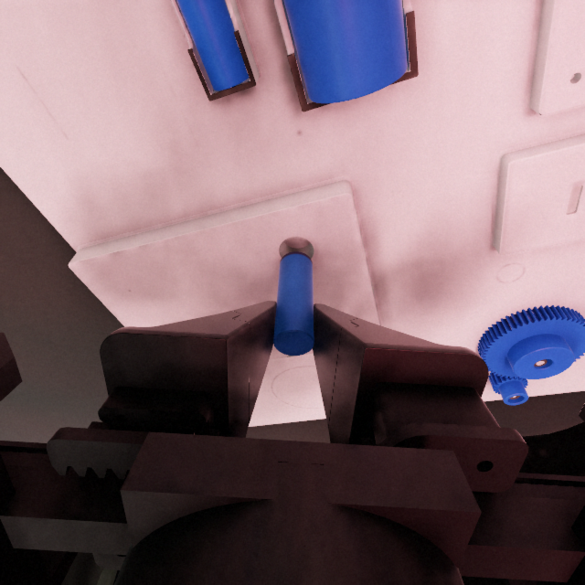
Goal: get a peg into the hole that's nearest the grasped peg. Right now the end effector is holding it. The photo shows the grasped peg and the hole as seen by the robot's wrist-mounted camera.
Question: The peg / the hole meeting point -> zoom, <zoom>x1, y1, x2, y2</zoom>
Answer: <zoom>210, 190, 360, 340</zoom>
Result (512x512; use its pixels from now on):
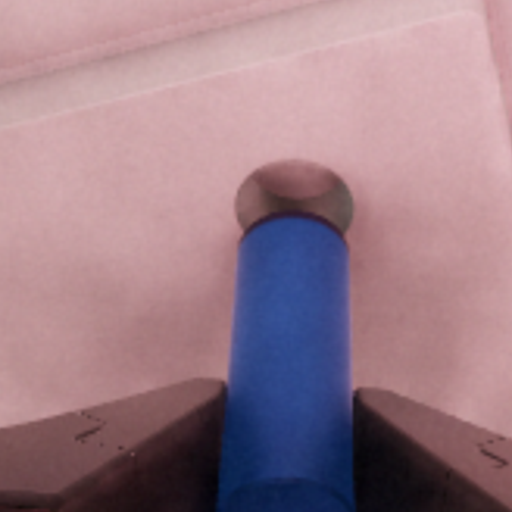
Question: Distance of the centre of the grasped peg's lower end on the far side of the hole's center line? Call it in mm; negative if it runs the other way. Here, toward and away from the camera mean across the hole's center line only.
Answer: 5
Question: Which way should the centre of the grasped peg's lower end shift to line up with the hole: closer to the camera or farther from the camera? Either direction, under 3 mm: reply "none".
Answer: closer
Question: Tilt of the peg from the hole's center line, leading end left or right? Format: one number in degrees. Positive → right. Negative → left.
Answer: -1.1
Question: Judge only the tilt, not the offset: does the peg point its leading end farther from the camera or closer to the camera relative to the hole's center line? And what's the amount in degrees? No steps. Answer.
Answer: 0.5° farther
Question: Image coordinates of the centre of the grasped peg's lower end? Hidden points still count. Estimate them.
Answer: (293, 252)
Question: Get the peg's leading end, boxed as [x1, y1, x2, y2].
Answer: [236, 207, 349, 295]
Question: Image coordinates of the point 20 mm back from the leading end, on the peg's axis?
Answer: (290, 349)
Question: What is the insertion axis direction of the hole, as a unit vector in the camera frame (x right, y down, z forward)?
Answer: [0.04, -0.69, 0.72]
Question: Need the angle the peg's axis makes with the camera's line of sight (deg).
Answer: 39.0
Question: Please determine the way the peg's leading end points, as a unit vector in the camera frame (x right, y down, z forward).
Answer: [0.02, -0.69, 0.73]
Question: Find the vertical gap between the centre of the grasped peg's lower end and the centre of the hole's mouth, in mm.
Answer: 4
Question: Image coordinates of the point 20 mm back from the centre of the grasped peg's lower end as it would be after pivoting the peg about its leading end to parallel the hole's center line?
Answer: (287, 350)
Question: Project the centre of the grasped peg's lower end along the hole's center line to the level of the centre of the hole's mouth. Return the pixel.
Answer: (294, 235)
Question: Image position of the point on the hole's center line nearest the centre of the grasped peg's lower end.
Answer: (293, 226)
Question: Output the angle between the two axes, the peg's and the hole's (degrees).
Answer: 1.2
